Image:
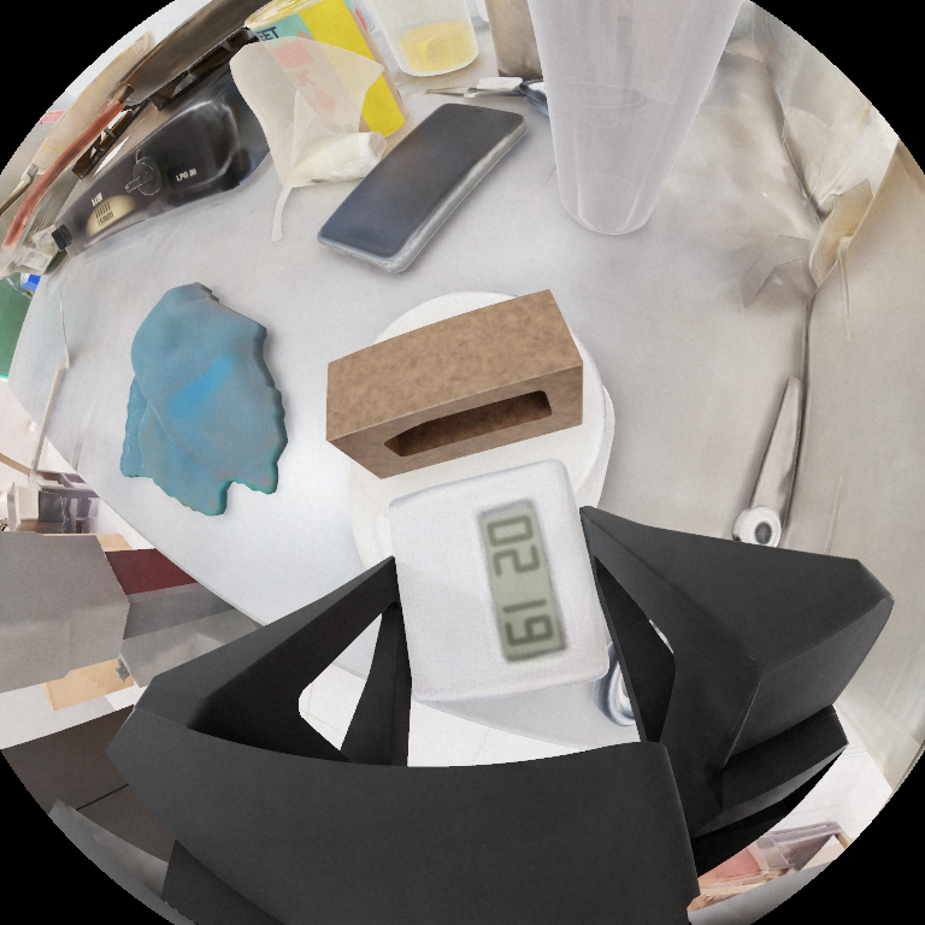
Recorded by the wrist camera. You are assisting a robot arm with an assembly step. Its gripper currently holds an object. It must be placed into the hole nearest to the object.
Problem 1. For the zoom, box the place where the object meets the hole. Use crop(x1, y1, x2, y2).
crop(240, 300, 670, 730)
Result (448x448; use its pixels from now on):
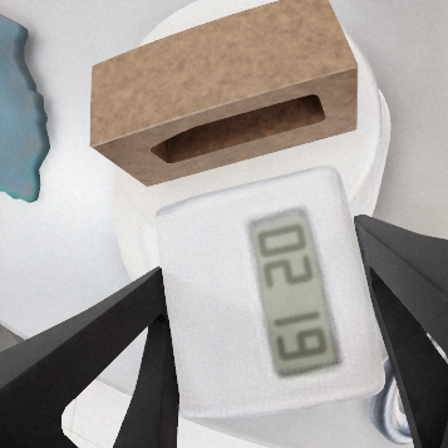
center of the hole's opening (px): [236, 130]
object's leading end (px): [245, 190]
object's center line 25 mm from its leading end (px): [262, 279]
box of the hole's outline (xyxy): [150, 95, 325, 162]
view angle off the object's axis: 73°
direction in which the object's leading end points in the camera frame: [-0.17, -0.92, 0.35]
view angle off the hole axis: 60°
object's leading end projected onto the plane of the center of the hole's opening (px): [233, 128]

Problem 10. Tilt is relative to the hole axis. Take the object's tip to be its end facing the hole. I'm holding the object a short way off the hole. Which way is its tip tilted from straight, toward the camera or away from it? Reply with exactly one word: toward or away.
toward

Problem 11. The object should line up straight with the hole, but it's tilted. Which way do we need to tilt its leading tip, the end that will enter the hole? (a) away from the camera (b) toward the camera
a

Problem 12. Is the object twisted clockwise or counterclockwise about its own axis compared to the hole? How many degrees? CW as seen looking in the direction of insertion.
1° clockwise
